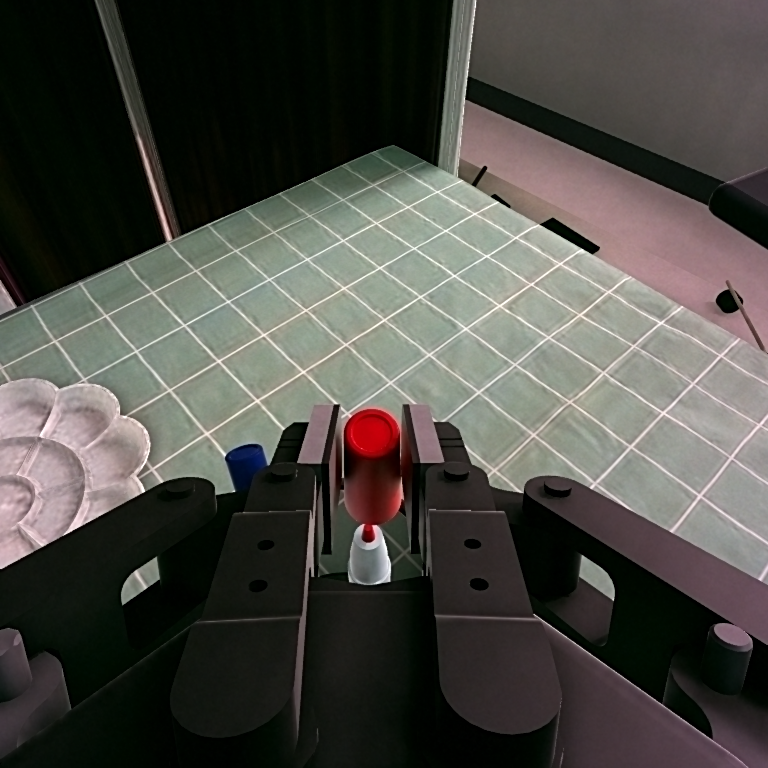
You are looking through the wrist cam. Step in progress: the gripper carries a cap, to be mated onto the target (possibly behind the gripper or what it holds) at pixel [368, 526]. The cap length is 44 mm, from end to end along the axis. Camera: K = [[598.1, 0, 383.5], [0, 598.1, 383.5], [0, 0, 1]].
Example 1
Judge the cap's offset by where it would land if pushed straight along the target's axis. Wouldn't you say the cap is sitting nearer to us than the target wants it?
Yes
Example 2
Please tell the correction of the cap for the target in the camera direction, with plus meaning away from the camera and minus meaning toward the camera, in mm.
+4.1 mm
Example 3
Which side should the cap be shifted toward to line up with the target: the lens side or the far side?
the far side
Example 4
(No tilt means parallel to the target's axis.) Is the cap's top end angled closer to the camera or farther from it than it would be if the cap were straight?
It's angled closer to the camera.
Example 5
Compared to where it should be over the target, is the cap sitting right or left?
right
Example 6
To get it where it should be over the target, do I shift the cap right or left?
left
